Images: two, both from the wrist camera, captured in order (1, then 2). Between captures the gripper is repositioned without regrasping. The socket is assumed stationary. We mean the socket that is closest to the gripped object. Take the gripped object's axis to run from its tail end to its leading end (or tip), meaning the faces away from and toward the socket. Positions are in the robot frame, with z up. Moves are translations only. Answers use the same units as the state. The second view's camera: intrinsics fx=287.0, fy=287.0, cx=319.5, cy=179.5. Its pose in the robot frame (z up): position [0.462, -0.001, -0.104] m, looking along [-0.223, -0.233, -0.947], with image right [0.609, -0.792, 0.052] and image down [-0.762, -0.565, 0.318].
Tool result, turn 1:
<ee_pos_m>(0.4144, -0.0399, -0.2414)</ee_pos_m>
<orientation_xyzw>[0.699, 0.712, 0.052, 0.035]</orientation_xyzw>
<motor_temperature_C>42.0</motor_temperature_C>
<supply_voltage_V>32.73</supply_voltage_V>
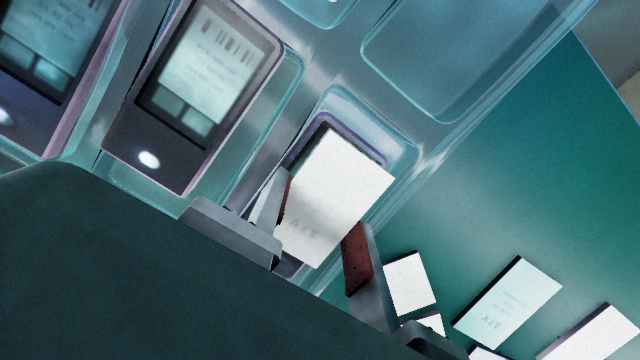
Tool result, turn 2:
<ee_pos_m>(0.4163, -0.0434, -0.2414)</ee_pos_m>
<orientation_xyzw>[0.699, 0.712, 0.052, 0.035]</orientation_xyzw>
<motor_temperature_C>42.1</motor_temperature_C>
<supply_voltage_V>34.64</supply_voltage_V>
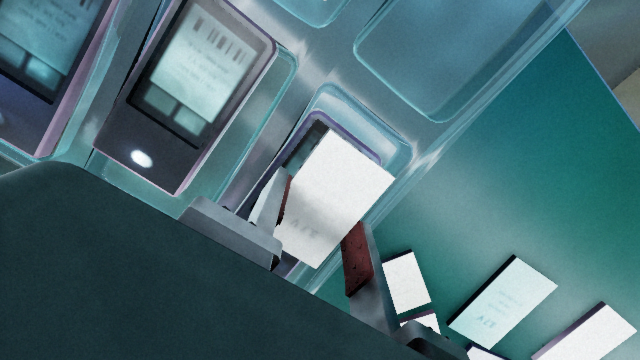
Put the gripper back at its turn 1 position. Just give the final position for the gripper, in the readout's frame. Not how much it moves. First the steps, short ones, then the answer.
Now at (0.4163, -0.0434, -0.2414)
Move by (-0.0019, 0.0035, 0.0000)
x: 0.4163 - 0.0019 = 0.4144
y: -0.0434 + 0.0035 = -0.0399
z: -0.2414 + 0.0000 = -0.2414
=> (0.4144, -0.0399, -0.2414)

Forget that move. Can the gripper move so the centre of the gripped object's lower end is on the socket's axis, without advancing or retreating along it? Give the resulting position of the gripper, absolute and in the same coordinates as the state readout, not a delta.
(0.4138, -0.0388, -0.2414)
